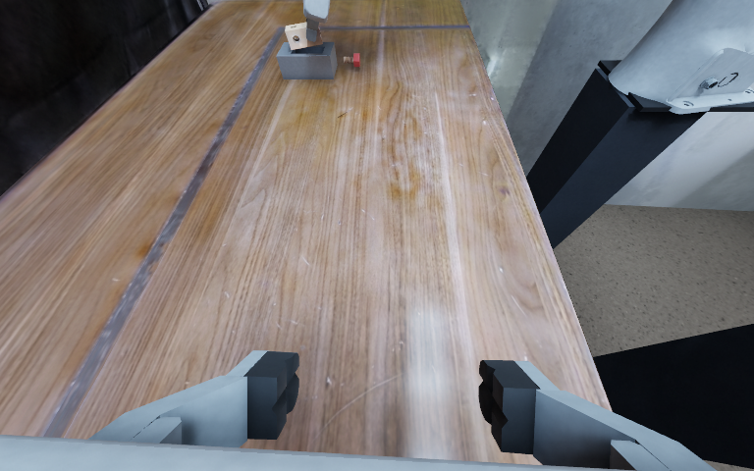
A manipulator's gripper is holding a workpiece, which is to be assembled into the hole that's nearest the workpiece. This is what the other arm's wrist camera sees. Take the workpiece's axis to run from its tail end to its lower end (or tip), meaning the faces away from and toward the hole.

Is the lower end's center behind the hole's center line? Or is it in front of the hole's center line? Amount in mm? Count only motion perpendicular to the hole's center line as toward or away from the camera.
Hard to tell from this view: probably between 9 mm in front and 10 mm behind. A closer look or another angle would help.

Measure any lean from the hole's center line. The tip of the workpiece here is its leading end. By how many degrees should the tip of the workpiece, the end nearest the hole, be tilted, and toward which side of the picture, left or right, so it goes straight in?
4° to the left

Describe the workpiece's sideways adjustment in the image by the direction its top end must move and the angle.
Right, 4°

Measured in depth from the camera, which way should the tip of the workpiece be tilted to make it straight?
Away from the camera

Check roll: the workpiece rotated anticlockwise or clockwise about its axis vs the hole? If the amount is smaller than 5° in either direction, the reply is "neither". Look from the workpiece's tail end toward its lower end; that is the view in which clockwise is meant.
anticlockwise

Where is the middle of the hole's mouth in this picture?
(308, 50)

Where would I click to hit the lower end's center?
(306, 44)

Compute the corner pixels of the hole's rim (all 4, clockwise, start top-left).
(294, 46), (324, 46), (322, 53), (290, 53)

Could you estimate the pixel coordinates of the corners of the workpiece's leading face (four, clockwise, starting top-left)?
(291, 44), (321, 39), (322, 44), (291, 50)

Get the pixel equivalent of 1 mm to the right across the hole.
0.5

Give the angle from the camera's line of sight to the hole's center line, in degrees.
70°

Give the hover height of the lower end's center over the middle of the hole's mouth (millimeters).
8 mm

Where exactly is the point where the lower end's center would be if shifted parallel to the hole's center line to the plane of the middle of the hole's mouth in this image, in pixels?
(307, 49)
